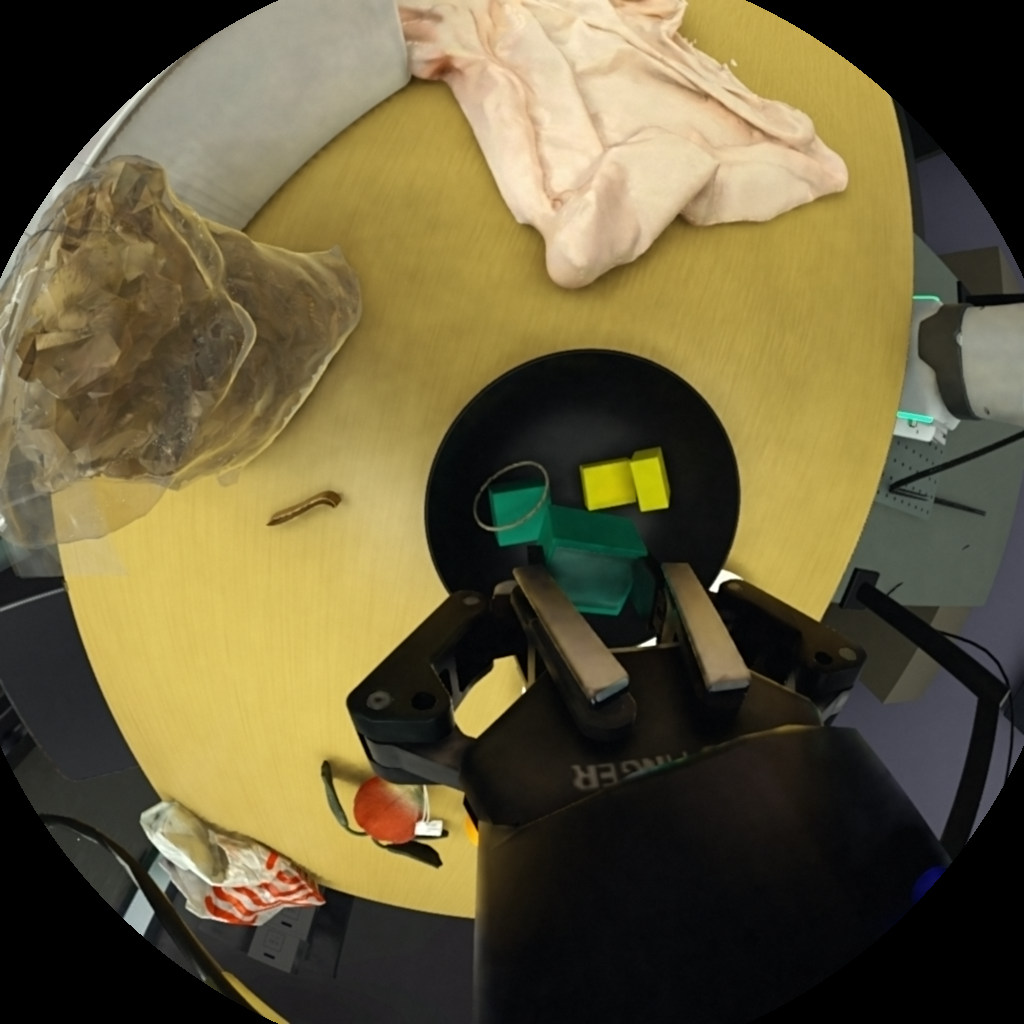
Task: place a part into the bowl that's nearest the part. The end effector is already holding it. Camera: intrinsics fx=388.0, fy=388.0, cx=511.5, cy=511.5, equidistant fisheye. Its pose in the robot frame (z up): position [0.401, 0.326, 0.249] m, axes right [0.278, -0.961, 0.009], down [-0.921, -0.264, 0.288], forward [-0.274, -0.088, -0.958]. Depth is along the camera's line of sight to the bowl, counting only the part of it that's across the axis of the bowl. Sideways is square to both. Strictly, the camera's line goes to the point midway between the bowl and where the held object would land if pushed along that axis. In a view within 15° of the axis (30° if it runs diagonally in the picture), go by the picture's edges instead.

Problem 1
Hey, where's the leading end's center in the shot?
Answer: (579, 543)
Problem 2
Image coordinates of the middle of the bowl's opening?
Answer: (595, 523)
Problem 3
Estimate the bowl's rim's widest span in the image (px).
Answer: 316 px
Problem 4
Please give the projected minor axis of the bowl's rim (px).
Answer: 296 px
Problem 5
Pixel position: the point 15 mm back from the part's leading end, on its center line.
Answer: (584, 563)
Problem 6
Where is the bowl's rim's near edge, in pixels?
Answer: (508, 375)
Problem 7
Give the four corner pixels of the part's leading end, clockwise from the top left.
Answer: (547, 503), (632, 518), (606, 578), (529, 567)
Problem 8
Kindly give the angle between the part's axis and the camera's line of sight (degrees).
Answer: 37 deg
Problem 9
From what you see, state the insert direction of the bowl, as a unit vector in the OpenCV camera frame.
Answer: [-0.01, -0.29, 0.96]
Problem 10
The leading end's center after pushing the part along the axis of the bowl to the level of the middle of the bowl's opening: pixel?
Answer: (575, 533)
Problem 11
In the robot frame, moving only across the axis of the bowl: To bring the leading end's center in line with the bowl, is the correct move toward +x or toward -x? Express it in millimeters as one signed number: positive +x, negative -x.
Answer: 8.0
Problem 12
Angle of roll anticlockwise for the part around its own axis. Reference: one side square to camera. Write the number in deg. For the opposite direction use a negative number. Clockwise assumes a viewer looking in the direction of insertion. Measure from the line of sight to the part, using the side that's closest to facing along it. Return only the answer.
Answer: -28
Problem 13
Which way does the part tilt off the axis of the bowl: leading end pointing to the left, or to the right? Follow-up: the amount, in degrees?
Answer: Right, 8 deg
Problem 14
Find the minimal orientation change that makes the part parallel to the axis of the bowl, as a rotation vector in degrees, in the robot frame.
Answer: [-4, 14, 0]
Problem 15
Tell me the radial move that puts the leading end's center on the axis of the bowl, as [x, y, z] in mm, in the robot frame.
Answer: [8.0, -8.1, 0.0]
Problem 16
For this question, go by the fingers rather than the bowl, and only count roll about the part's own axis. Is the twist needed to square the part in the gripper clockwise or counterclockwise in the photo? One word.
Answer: counterclockwise
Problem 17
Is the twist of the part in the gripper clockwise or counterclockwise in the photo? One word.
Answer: clockwise
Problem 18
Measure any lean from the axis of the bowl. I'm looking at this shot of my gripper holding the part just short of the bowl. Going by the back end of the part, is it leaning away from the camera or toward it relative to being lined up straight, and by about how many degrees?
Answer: Away from the camera, 12°
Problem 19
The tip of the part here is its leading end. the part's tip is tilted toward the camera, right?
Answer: yes
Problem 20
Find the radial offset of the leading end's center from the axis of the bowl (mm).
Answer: 11.4 mm
